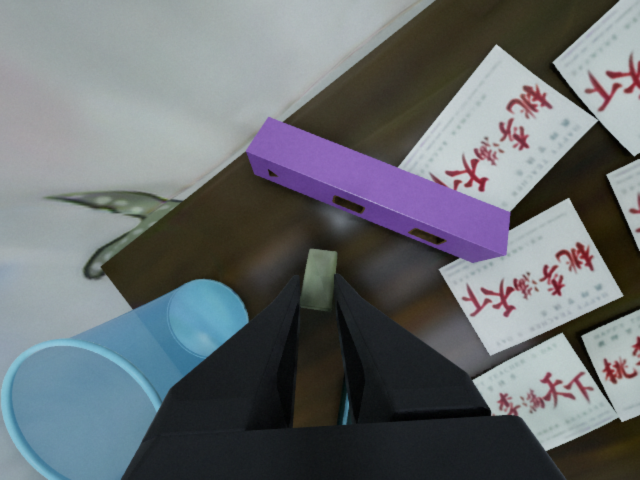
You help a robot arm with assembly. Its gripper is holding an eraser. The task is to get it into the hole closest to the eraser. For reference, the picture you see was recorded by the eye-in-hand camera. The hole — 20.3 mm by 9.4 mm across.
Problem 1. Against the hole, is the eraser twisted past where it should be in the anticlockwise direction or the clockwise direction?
anticlockwise

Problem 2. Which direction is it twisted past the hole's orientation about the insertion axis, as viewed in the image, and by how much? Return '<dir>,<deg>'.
counterclockwise,8.5

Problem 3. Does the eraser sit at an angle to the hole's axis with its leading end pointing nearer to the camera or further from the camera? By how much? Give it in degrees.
12.9° further

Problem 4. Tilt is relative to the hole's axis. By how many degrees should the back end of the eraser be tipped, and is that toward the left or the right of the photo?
12.6°, toward the left.

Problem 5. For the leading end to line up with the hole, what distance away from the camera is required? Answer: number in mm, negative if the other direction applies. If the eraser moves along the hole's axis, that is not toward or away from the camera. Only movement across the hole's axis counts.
-4.0

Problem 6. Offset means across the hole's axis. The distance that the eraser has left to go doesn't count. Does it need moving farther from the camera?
No.

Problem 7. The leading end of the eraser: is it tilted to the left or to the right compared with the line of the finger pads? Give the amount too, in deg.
10.5° right

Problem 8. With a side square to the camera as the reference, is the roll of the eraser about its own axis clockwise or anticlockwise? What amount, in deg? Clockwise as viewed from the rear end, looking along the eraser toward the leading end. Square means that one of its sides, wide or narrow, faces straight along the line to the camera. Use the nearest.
3.0° anticlockwise
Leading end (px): (323, 251)
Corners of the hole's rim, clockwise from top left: (335, 195), (364, 207), (360, 213), (333, 202)
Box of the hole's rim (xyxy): [333, 195, 364, 213]
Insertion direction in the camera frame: [0.37, -0.87, 0.31]
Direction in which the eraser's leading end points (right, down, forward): [0.14, -0.85, 0.51]
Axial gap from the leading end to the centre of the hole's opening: 36.6 mm
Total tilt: 18.0°
